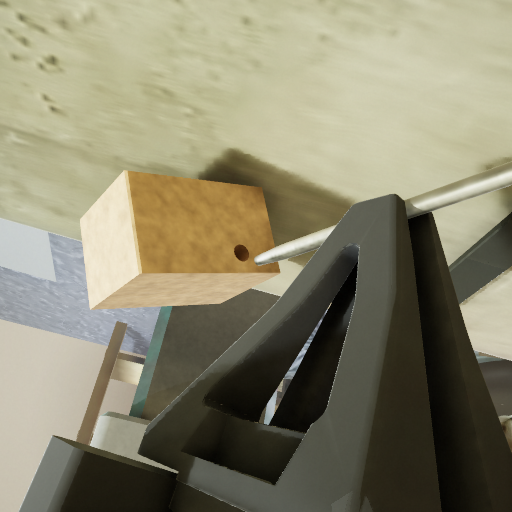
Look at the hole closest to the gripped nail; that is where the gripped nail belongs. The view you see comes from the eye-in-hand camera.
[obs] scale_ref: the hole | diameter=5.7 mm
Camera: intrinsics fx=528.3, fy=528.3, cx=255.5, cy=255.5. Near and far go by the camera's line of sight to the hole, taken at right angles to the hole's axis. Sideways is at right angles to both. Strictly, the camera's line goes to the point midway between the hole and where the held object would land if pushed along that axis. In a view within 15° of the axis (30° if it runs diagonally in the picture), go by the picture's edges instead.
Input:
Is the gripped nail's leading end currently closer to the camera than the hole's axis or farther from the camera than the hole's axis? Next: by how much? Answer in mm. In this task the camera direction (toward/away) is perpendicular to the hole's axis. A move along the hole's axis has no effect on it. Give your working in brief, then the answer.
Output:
Leading end at [258, 260], hole at [241, 252]
Gap along the axis ≈ 1.9 mm
Pushed straight in, it lands at [254, 262]
Its miss has a component of 6.5 px farther from the camera
Scale that way ≈ 2.34 px/mm
Offset = 6.5 / 2.34 = 2.8 mm
Answer: Farther, 2.8 mm

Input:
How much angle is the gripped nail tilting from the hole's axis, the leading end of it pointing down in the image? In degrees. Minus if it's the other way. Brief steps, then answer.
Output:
Leading end at [258, 260]
50 mm back along its center line: [386, 216]
If it were straight, that would be at [377, 194]
The difference has a component of 23.1 px down in the image
At about 4.04 px/mm, that's 23.1 / 4.04 = 5.7 mm
Its back end leans asin(5.7 / 50) = 7° that way, so its leading end points up in the image
Answer: -7

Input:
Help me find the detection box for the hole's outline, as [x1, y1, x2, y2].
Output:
[234, 244, 249, 261]

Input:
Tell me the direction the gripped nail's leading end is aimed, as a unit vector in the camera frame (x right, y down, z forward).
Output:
[-0.63, 0.23, 0.74]

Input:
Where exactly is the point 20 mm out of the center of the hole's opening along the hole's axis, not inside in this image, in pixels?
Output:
[281, 229]

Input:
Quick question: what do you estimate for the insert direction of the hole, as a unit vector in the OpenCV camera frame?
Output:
[-0.59, 0.34, 0.73]

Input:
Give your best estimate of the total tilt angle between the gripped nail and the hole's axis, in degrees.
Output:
7°
